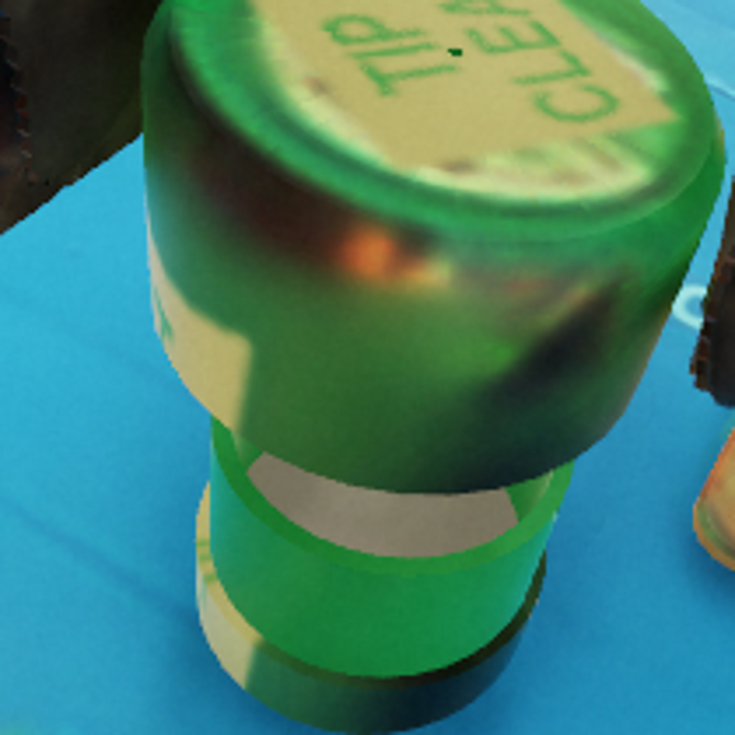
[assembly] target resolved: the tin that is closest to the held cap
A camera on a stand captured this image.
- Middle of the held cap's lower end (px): [410, 294]
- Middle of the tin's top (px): [399, 422]
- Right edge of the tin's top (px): [577, 455]
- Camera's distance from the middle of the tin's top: 8.4 cm
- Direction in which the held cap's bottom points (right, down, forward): [-0.23, 0.63, 0.75]
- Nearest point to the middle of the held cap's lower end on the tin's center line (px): [431, 264]
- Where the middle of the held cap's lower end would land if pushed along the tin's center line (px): [381, 451]
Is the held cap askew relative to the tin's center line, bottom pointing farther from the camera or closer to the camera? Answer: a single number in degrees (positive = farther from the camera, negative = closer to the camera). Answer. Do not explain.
1
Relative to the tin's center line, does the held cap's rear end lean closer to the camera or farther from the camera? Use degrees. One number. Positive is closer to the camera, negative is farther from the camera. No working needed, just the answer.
1
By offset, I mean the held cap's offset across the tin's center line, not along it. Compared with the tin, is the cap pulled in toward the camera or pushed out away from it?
Pulled in
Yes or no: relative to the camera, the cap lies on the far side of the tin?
No
